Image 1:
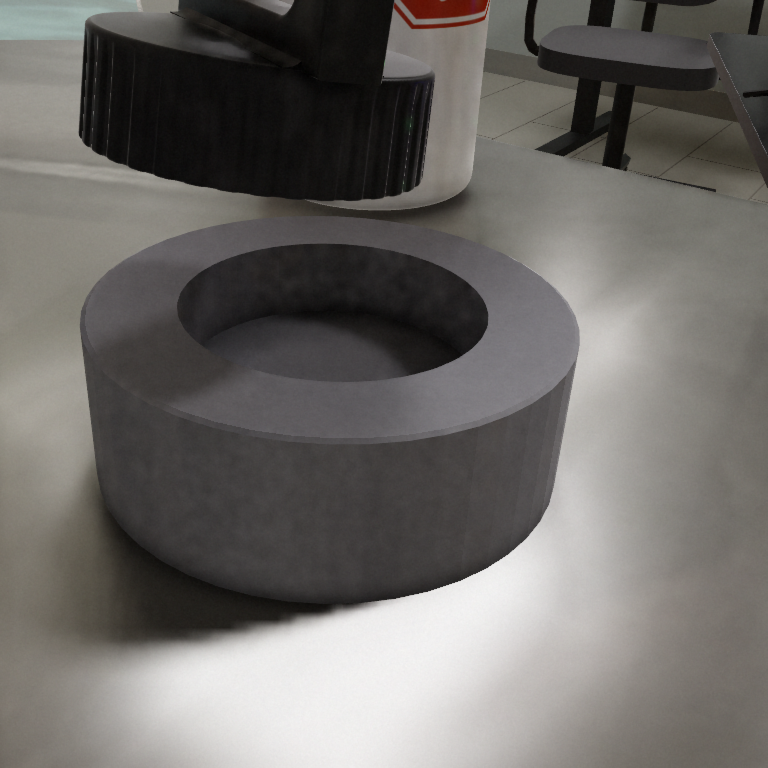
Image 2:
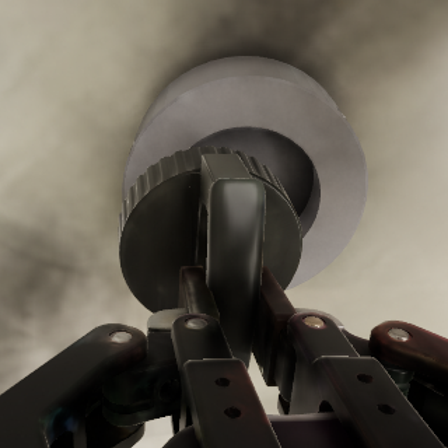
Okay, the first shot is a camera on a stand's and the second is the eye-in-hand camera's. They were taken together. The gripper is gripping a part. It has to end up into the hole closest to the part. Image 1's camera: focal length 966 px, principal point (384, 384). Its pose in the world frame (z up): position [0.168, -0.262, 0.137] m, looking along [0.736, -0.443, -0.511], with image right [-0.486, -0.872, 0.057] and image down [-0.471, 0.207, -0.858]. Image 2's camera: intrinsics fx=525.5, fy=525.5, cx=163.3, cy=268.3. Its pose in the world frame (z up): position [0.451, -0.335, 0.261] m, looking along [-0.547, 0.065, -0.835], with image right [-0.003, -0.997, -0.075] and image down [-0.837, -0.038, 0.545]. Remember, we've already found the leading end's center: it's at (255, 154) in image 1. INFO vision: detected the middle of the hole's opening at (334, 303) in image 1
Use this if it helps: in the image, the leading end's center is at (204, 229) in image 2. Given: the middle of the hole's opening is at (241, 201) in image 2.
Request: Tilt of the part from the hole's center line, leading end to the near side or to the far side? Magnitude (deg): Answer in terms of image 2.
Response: 1° to the far side

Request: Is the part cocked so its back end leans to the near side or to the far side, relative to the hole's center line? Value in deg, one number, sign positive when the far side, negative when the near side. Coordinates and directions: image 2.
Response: -1

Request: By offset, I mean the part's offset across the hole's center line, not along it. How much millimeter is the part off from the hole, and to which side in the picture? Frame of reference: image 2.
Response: 16.7 mm to the left

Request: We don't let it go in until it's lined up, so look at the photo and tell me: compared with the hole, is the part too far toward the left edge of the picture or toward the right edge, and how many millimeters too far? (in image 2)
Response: Toward the left edge, 16.7 mm

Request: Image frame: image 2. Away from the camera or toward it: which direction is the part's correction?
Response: Away from the camera.

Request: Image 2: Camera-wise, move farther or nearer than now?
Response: Farther

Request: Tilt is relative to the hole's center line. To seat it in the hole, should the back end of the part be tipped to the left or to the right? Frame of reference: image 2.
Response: left

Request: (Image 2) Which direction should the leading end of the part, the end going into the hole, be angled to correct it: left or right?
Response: right
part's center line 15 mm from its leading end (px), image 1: (262, 79)
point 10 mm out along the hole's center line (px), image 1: (335, 263)
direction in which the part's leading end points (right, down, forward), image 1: [-0.15, 0.90, 0.42]
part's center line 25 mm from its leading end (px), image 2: (212, 260)
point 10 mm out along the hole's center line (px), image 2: (243, 211)
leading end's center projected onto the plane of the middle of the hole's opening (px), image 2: (205, 192)
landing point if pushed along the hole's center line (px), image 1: (256, 308)

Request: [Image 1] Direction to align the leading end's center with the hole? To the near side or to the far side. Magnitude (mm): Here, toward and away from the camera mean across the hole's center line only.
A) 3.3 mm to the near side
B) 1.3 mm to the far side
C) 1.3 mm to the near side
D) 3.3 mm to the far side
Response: D

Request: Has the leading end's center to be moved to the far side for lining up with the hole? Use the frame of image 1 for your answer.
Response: yes

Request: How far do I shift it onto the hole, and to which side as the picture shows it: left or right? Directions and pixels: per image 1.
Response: 17.4 mm to the right

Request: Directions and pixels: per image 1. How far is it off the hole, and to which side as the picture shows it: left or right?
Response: 17.4 mm to the left

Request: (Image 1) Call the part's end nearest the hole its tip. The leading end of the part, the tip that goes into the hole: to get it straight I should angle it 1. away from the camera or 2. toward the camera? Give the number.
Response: 1
